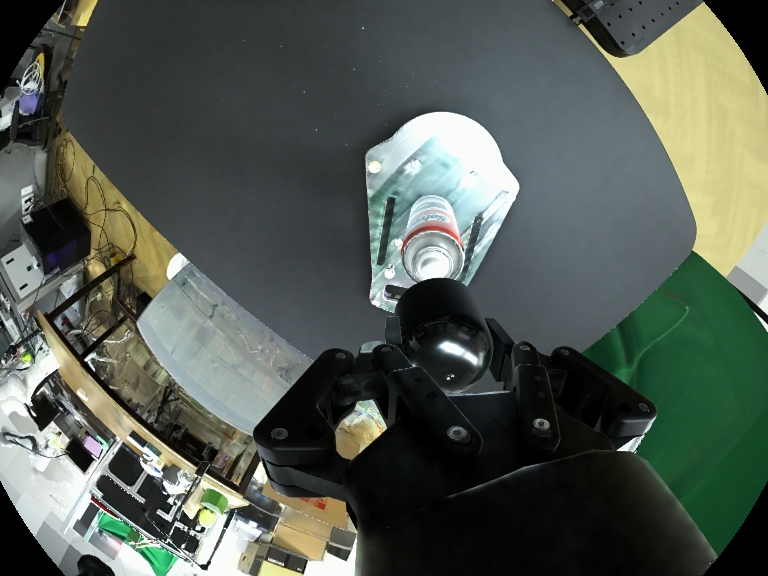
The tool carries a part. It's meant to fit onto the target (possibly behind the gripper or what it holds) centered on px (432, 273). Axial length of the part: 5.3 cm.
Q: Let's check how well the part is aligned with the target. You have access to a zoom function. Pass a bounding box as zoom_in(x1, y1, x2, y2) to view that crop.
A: zoom_in(340, 230, 480, 370)
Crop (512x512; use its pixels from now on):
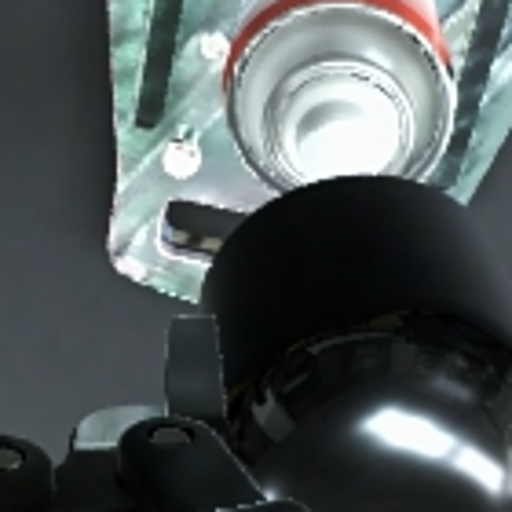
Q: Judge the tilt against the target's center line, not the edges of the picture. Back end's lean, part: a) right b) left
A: a
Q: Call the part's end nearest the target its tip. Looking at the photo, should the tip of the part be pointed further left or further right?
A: It should be pointed further right.
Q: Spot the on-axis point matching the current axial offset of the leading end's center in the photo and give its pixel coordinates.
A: (338, 263)
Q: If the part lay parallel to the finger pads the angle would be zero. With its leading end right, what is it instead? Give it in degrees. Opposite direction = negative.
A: 0
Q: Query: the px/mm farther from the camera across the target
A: 4.6
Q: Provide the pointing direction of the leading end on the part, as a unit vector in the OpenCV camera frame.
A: [0.02, -0.50, 0.86]
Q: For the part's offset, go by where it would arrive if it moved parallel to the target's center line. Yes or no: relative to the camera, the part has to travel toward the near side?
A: Yes
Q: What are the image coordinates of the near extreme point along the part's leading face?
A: (354, 173)
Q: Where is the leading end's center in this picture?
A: (353, 310)
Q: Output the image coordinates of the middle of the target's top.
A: (339, 160)
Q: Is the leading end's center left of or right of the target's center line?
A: right
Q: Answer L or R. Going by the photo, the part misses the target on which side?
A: R
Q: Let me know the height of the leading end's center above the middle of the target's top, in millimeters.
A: 39
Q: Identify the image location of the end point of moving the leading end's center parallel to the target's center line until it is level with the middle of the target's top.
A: (352, 201)
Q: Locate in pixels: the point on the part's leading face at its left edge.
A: (198, 321)
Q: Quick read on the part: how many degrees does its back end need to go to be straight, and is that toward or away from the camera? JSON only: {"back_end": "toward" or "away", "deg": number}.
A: {"back_end": "toward", "deg": 2}
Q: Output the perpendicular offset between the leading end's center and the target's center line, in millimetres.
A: 10
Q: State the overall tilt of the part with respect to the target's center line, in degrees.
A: 7
